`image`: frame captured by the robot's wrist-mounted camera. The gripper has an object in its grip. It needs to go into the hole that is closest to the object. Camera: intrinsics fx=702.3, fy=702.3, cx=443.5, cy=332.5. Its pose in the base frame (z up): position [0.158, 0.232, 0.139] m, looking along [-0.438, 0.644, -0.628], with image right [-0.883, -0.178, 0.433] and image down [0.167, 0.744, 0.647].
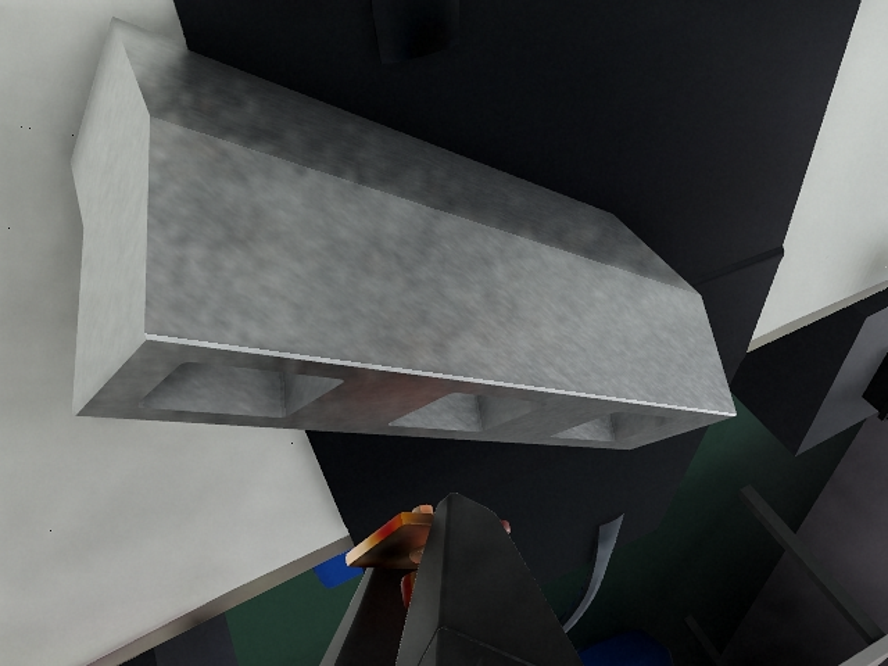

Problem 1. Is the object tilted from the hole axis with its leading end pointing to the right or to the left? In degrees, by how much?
left, 4.2°
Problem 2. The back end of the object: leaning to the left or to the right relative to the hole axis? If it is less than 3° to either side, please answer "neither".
right
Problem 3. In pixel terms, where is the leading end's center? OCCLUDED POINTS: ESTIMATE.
(422, 509)
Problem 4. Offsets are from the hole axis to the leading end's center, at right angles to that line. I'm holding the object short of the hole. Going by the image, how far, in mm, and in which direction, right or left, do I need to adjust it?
11.5 mm, right
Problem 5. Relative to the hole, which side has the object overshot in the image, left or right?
Left
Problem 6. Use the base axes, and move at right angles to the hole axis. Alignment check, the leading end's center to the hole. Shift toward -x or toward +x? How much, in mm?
-x, 10.4 mm
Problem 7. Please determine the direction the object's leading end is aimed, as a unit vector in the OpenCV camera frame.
[-0.20, -0.79, 0.57]
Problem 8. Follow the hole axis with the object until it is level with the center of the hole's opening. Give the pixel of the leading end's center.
(411, 422)
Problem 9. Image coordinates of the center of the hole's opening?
(468, 414)
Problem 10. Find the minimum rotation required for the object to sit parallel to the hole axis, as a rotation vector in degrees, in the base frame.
[-14, 0, 3]
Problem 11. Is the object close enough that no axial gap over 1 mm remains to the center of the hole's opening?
no
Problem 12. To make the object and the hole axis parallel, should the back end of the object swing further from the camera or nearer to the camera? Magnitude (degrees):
further, 13.5°
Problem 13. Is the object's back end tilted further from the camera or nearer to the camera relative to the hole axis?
nearer
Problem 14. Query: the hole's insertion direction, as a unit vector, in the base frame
[-0.20, -0.42, -0.89]
